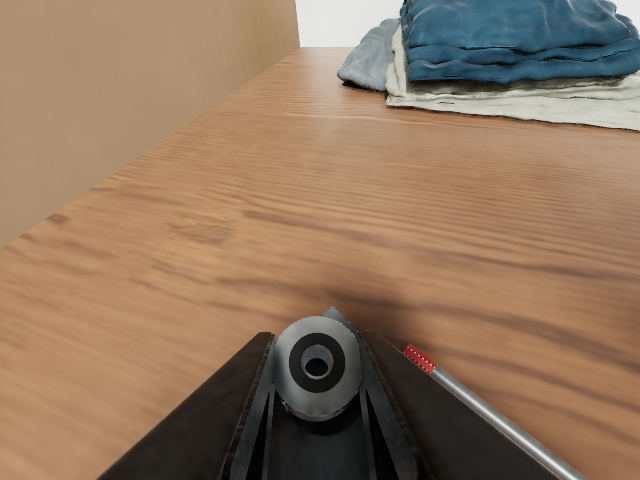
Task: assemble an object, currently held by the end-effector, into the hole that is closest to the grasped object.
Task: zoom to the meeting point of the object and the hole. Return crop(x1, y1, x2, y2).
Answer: crop(220, 280, 420, 480)
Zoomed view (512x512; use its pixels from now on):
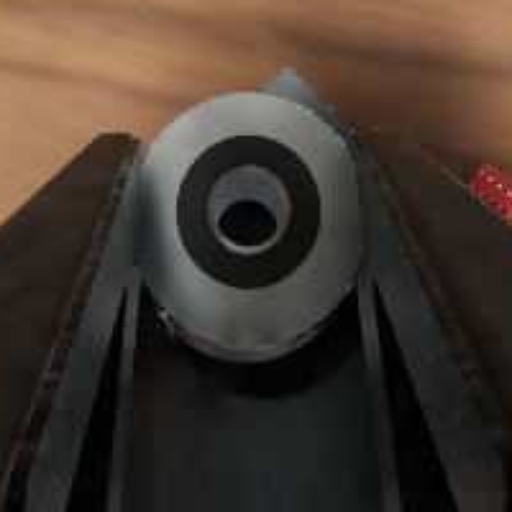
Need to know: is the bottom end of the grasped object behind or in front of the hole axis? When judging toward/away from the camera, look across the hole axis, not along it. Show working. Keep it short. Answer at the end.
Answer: Bottom at [247, 234], hole at [265, 266]
Gap along the axis ≈ 6.5 mm
Pushed straight in, it lands at [250, 248]
Its miss has a component of 20.9 px away from the viewer
Scale that way ≈ 7.37 px/mm
Offset = 20.9 / 7.37 = 2.8 mm
=> Behind
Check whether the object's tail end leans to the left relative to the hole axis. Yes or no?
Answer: No
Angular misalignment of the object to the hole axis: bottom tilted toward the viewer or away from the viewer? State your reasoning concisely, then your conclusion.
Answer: Bottom at [247, 234]
10 mm back along its center line: [248, 215]
If it were straight, that would be at [240, 208]
The difference has a component of 8.9 px toward the viewer
At about 7.94 px/mm, that's 8.9 / 7.94 = 1.1 mm
Its tail end leans asin(1.1 / 10) = 6° that way, so its bottom points away from the viewer
=> Away
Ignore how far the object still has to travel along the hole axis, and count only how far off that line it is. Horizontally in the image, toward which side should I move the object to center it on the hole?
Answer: The right.
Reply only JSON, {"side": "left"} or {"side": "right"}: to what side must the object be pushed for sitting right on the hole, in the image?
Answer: {"side": "right"}
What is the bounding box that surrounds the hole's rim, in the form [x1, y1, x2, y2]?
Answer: [158, 160, 375, 398]
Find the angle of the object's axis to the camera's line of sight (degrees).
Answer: 13°
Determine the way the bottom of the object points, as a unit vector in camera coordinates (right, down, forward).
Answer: [-0.03, 0.62, 0.78]
